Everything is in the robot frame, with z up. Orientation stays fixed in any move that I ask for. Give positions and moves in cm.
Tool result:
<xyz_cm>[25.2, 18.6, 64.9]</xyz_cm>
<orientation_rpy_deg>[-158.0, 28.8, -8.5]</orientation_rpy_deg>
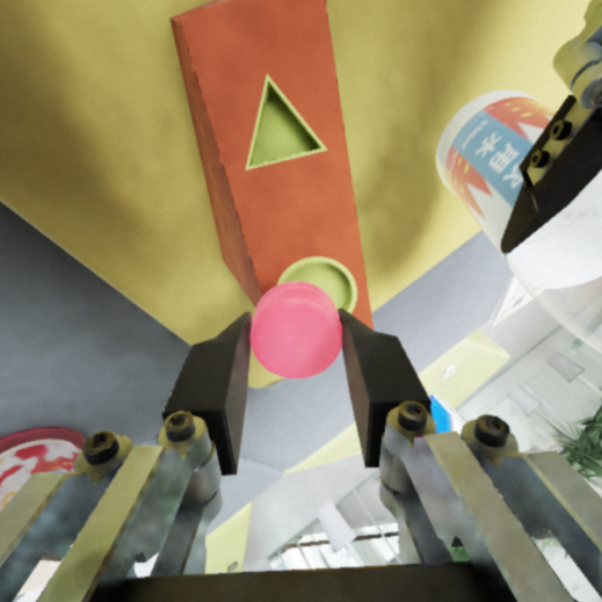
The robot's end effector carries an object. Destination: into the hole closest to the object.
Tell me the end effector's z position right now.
64.9 cm
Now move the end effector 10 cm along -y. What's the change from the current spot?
[0.0, -10.0, 0.0]
